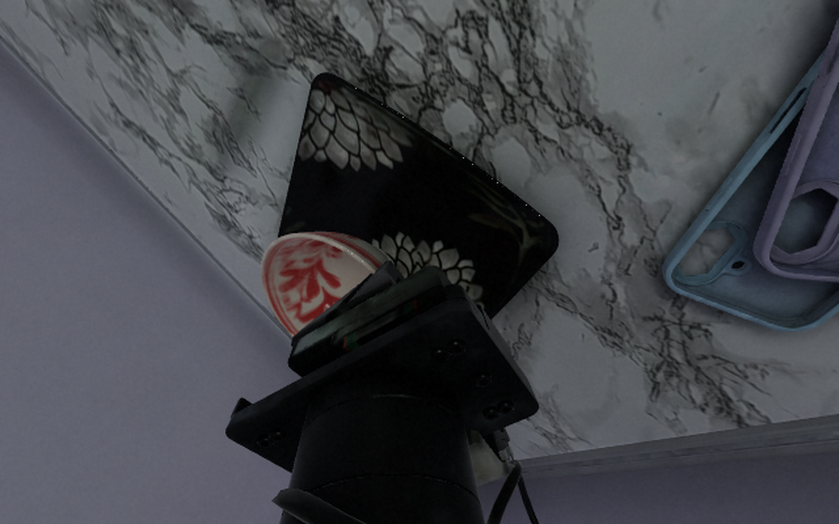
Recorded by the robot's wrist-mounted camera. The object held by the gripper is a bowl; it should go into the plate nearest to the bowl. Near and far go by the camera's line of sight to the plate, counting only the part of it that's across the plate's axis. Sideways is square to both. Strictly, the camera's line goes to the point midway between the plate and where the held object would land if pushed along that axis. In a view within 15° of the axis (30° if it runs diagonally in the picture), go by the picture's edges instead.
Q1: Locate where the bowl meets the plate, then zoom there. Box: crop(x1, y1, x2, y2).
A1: crop(220, 0, 710, 490)
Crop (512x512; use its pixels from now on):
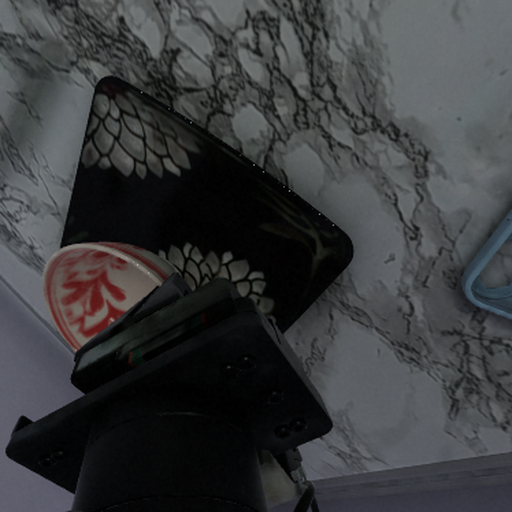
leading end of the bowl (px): x=157, y=281
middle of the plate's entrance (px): x=170, y=265
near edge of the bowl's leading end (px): x=174, y=265
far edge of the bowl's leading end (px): x=141, y=295
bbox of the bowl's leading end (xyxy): [130, 253, 185, 307]
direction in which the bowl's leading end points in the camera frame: [0.39, -0.50, 0.78]
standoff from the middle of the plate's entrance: 4.2 mm
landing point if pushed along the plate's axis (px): x=160, y=278
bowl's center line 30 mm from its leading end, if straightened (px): x=135, y=301

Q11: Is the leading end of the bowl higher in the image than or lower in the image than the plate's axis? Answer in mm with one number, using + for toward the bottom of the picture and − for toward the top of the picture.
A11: 2.4

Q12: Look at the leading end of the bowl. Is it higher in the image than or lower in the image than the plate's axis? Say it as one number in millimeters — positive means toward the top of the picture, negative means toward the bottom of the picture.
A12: -2.4

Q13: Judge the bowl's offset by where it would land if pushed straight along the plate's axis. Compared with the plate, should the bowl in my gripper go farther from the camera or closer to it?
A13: It should go closer to the camera.

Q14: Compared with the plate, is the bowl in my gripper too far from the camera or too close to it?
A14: It's too far from the camera.
